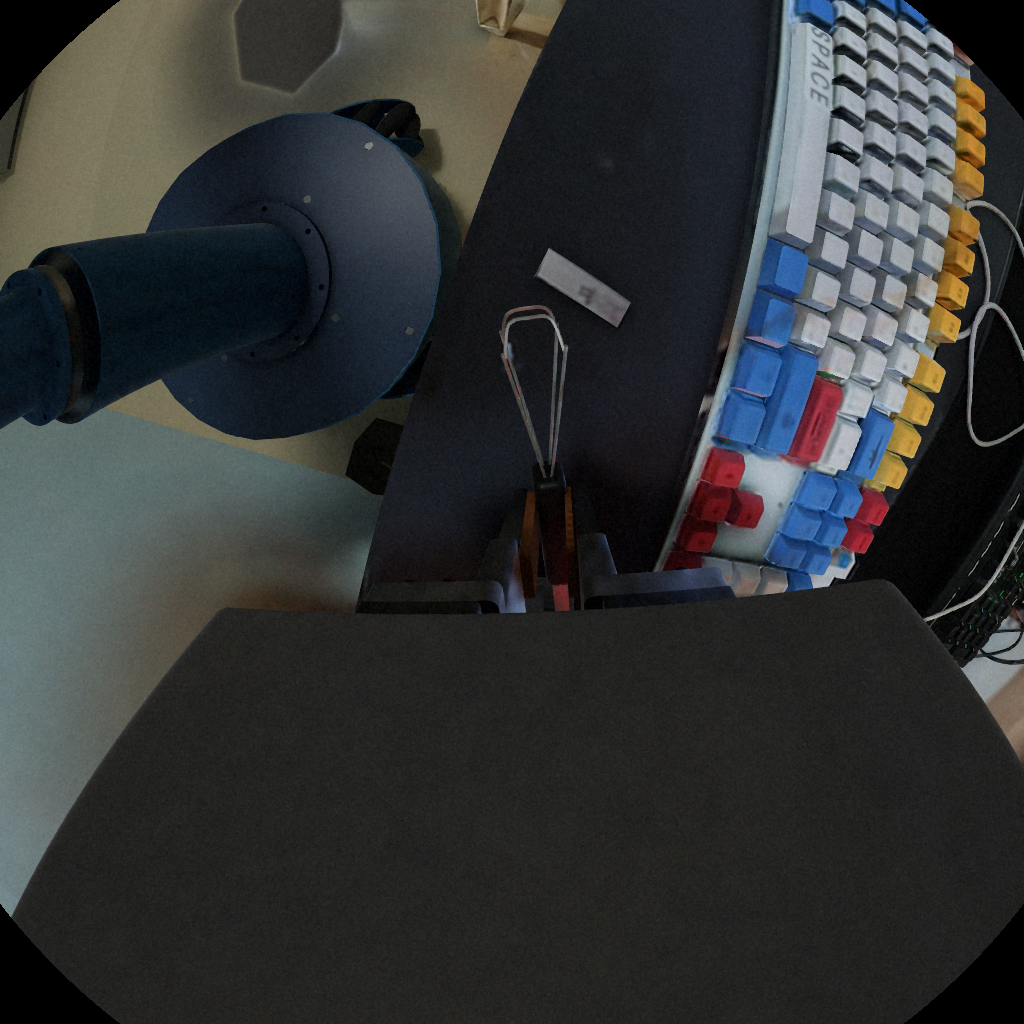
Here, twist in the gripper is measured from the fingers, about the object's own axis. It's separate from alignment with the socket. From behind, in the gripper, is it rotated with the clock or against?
against

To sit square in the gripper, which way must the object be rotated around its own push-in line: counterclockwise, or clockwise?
It must be rotated clockwise, by 6 degrees.

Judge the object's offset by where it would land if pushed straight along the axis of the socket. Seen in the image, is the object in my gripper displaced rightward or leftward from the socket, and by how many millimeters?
Rightward, 3.7 mm

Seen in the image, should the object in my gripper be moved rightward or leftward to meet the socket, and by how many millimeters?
Leftward, 3.7 mm

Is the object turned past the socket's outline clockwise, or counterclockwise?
counterclockwise

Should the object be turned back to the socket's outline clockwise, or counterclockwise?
clockwise

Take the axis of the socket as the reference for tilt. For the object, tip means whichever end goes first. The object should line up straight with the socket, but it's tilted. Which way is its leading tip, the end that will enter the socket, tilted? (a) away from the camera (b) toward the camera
a

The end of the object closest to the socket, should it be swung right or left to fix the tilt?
It should be swung left.

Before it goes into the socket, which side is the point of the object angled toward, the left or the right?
It's angled toward the right.

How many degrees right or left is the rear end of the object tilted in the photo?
12° left.
